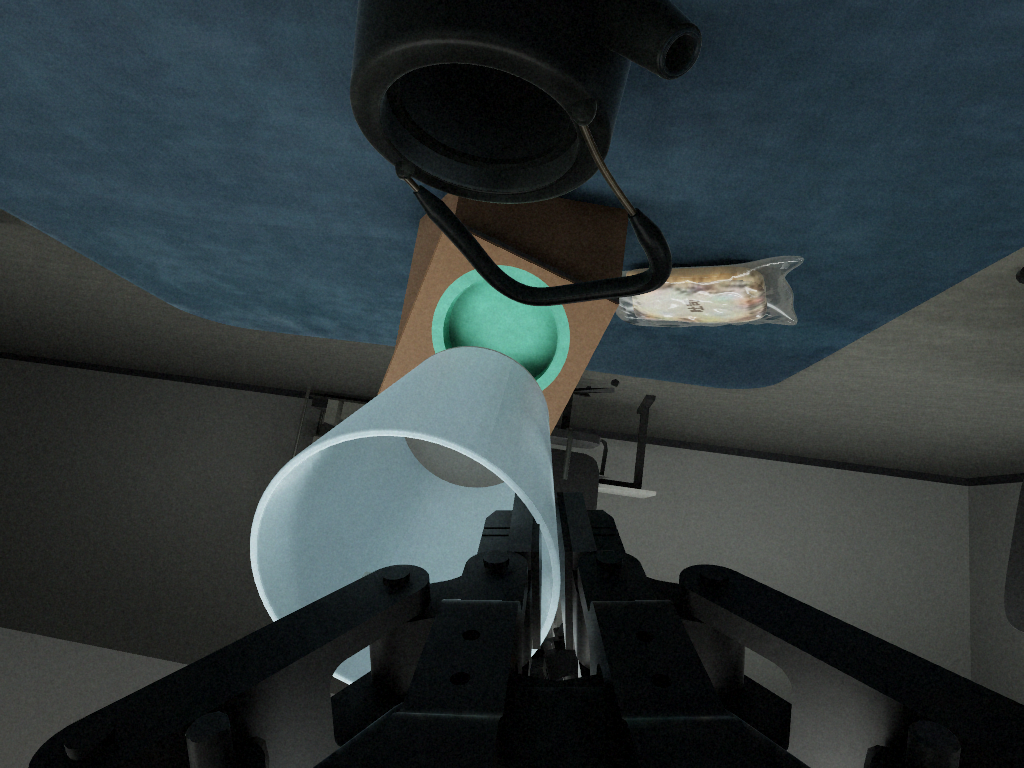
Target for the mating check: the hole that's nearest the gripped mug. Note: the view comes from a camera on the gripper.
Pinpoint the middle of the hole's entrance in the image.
(499, 336)
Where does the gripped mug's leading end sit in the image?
(472, 419)
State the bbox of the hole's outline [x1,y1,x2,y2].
[443, 277, 557, 391]
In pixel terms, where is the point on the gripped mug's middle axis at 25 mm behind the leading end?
(461, 443)
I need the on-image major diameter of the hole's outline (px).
117
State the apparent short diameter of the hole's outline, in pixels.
111
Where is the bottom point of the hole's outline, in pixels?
(499, 391)
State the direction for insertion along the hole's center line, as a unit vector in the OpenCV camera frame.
[0.16, -0.29, 0.94]
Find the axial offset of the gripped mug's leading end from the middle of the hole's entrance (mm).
93.2
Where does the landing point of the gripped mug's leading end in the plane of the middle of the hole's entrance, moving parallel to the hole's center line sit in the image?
(509, 362)
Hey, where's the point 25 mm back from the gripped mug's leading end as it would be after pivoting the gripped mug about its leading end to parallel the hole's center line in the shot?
(457, 443)
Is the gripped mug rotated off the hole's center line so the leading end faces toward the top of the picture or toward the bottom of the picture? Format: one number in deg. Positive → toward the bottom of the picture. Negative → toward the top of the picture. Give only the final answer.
-0.5
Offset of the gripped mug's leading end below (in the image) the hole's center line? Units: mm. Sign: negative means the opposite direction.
14.5
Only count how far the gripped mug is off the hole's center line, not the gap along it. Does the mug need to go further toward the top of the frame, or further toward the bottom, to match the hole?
Further toward the top
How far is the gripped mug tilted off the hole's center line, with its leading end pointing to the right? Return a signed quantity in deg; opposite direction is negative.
-3.4
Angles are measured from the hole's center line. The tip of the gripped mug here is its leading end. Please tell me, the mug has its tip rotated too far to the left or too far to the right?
Too far to the left.
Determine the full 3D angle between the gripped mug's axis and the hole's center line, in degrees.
3.5
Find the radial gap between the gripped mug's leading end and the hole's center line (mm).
15.7
